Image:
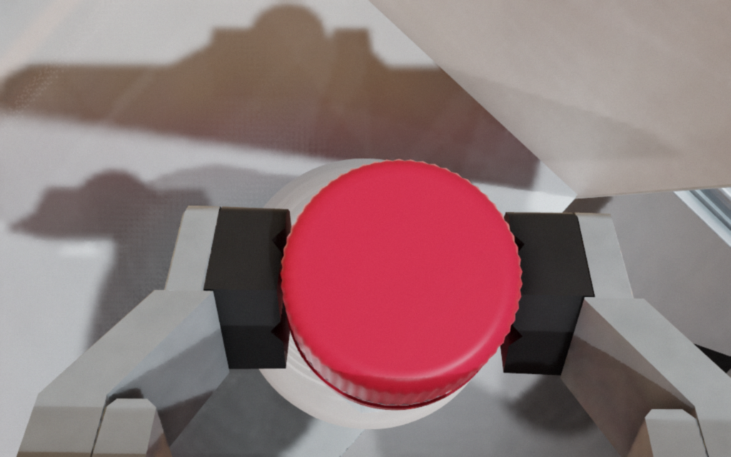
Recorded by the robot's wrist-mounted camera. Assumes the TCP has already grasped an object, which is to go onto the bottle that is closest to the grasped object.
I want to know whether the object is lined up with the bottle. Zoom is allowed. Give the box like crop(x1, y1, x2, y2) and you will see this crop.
crop(160, 17, 600, 457)
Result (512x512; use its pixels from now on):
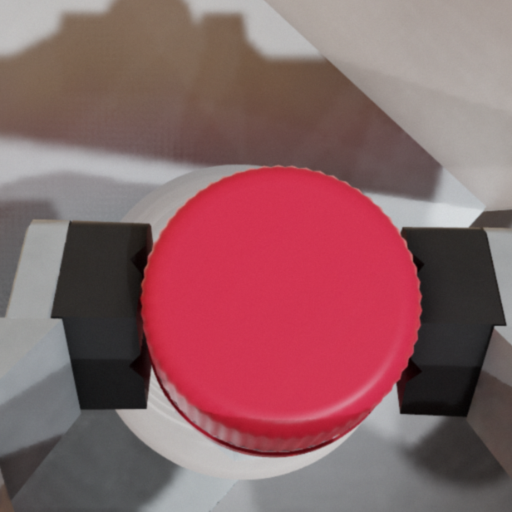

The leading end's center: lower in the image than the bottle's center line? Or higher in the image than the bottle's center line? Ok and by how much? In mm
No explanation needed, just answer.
higher, 4.9 mm

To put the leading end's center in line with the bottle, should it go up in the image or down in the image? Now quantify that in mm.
down, 4.9 mm

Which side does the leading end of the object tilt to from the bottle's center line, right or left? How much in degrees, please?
right, 1.0°

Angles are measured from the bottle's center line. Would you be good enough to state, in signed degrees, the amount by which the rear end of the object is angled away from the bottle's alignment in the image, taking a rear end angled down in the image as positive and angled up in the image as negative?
-16.7°

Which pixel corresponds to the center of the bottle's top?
(263, 365)

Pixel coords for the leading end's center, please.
(271, 331)

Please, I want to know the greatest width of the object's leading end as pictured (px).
248 px

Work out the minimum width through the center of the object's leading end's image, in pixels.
242 px

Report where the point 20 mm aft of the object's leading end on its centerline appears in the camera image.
(281, 296)

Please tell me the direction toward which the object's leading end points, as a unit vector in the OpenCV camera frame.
[-0.02, 0.27, 0.96]

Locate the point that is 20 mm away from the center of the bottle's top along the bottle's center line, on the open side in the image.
(275, 390)

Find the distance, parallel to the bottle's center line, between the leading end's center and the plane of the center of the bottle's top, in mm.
Unclear when looking along the axis: probably 0 to 13 mm. A side view would settle it.

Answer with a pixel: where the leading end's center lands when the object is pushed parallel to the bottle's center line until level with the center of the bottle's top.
(269, 328)
